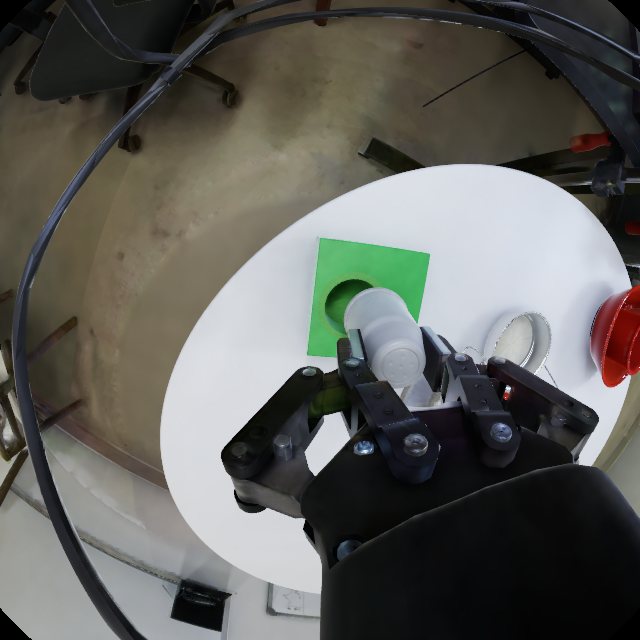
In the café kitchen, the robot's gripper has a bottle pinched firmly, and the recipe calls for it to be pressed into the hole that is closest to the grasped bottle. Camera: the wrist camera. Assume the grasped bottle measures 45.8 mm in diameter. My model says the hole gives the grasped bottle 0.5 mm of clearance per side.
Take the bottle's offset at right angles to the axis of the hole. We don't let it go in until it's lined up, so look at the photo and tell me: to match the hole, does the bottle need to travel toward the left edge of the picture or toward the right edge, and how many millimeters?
Toward the left edge, 9.9 mm

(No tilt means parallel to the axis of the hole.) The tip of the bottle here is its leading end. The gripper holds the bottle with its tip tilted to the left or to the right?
The tip is tilted to the right.

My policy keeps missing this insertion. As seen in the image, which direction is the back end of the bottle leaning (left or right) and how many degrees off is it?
Left, 4.8 degrees

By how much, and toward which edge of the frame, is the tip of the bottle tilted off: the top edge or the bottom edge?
1.6° toward the top edge

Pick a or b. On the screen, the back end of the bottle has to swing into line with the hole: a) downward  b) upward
b

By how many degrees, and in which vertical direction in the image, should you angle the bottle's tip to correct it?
1.6° down
